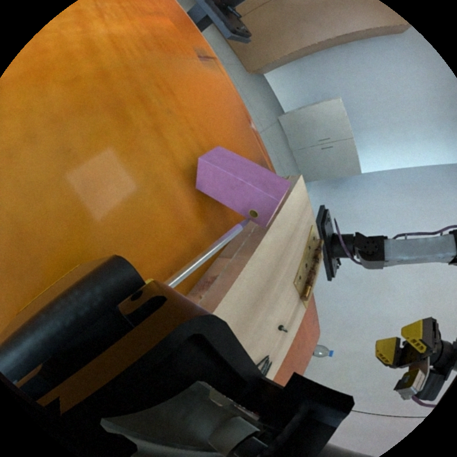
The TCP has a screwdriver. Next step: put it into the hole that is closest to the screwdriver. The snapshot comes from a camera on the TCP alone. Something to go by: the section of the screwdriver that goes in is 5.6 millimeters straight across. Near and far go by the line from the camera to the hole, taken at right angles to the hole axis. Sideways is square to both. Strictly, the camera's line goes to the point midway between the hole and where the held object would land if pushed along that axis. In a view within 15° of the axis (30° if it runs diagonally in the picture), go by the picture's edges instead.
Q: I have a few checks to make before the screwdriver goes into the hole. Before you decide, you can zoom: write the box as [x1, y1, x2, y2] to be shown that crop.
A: [190, 180, 290, 280]
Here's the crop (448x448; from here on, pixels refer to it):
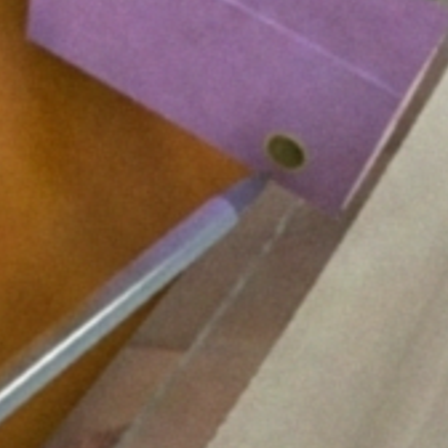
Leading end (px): (269, 173)
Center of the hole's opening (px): (285, 152)
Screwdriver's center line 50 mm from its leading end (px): (56, 348)
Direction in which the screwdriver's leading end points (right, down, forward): [0.64, -0.50, 0.58]
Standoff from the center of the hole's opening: 3 mm
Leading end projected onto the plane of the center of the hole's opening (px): (277, 163)
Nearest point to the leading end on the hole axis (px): (278, 162)
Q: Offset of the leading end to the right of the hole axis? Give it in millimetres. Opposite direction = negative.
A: 0
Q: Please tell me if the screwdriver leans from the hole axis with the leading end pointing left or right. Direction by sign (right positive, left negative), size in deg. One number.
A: 10
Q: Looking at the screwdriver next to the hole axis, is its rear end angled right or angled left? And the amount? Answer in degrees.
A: Left, 10°
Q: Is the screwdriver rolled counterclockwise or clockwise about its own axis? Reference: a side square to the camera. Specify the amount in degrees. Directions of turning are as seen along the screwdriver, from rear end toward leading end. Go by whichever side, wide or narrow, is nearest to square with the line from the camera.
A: Can't tell exactly from this view: probably between 0° and 27° counterclockwise. I'd look again from closer, or from another side.
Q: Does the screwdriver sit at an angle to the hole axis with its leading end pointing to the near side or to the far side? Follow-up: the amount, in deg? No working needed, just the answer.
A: Far side, 2°
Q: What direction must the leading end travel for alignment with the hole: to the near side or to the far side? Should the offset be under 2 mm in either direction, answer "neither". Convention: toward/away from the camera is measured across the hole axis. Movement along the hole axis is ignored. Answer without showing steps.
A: Near side
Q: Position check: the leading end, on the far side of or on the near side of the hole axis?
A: Far side
